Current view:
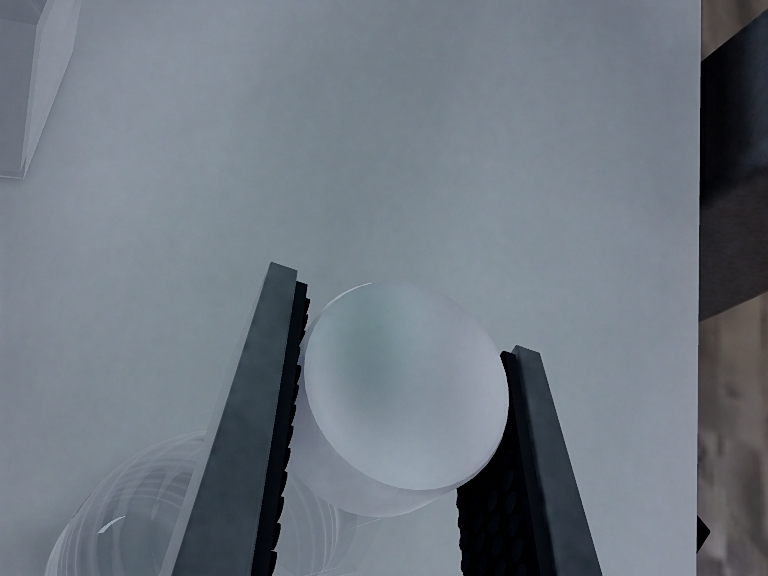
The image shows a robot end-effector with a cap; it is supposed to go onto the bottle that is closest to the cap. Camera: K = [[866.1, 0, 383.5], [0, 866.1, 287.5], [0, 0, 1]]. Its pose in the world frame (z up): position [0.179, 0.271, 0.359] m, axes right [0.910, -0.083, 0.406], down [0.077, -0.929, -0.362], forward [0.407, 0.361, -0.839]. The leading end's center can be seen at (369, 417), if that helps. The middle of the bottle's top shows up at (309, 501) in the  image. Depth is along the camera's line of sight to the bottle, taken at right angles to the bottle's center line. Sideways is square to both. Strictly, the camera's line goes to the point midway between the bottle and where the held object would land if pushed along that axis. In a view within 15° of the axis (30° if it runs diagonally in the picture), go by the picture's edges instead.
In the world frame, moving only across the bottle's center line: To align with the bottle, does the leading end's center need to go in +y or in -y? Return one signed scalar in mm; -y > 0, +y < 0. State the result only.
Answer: 11.5
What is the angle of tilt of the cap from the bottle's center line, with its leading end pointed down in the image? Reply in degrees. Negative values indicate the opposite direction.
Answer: 5
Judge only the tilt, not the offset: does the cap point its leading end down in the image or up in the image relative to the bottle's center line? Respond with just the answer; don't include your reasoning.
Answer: down
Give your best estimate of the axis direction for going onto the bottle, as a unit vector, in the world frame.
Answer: [0.00, 0.00, -1.00]
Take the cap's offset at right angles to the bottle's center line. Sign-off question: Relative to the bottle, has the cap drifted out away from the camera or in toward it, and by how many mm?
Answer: Out away from the camera, 10.8 mm
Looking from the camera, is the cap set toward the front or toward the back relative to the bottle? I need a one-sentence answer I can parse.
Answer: It is set toward the back.
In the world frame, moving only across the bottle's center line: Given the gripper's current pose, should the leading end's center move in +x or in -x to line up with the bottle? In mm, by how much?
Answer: -x, 6.5 mm
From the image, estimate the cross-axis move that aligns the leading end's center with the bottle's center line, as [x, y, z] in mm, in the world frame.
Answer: [-6.5, -11.5, 0.0]
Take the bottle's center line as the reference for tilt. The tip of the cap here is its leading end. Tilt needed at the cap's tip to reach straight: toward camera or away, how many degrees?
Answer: Toward, 2°
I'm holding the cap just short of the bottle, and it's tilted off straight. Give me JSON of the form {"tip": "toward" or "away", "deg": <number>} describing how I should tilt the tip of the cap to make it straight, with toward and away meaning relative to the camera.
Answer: {"tip": "toward", "deg": 2}
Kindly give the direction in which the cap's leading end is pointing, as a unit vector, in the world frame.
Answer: [0.06, -0.06, -1.00]
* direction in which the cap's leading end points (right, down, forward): [-0.34, 0.42, 0.84]
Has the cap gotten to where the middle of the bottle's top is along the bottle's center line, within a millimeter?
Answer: no
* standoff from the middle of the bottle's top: 12.7 mm
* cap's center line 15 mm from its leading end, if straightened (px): (408, 393)
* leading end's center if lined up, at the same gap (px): (336, 488)
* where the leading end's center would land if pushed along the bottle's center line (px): (340, 434)
